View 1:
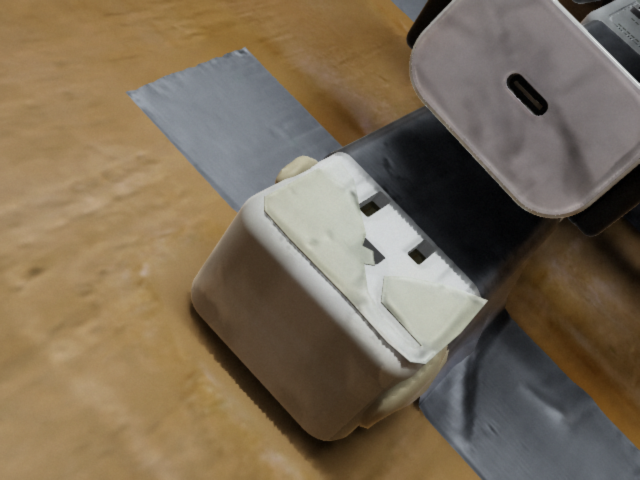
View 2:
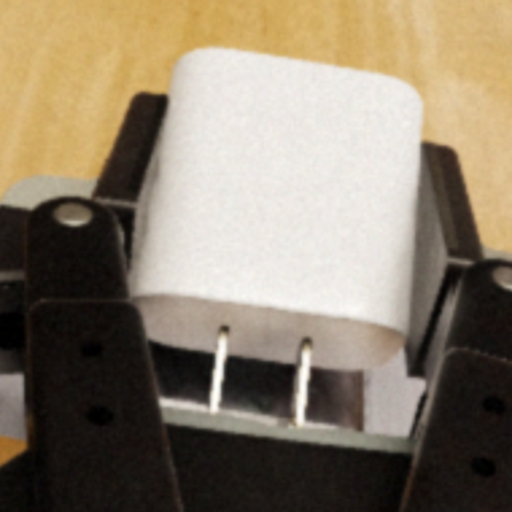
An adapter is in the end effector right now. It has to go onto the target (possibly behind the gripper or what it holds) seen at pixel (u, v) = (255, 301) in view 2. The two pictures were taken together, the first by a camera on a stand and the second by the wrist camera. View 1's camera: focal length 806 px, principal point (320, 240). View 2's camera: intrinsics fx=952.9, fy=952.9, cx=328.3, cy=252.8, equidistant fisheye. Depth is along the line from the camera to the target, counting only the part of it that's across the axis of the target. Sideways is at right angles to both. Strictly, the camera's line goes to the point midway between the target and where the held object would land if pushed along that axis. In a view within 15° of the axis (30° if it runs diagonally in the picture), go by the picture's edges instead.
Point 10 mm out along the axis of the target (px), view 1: (491, 149)
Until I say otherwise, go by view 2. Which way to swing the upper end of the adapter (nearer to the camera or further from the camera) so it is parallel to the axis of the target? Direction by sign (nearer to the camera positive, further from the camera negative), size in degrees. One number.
-20
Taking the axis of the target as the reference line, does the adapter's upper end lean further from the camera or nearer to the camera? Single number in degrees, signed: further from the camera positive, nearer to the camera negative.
-20
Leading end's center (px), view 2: (270, 245)
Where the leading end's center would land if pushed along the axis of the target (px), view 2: (258, 285)
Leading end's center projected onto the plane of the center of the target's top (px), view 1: (453, 185)
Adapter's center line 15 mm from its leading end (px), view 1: (544, 95)
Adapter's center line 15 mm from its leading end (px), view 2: (280, 210)
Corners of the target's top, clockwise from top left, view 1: (339, 148), (446, 95), (566, 210), (484, 293)
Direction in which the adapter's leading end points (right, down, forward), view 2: [-0.16, 0.36, 0.92]
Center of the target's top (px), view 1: (462, 181)
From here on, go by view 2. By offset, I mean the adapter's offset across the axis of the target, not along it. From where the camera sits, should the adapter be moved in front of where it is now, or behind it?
in front
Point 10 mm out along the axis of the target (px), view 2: (265, 266)
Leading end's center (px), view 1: (486, 148)
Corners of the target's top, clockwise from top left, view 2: (165, 190), (359, 224), (360, 429), (129, 395)
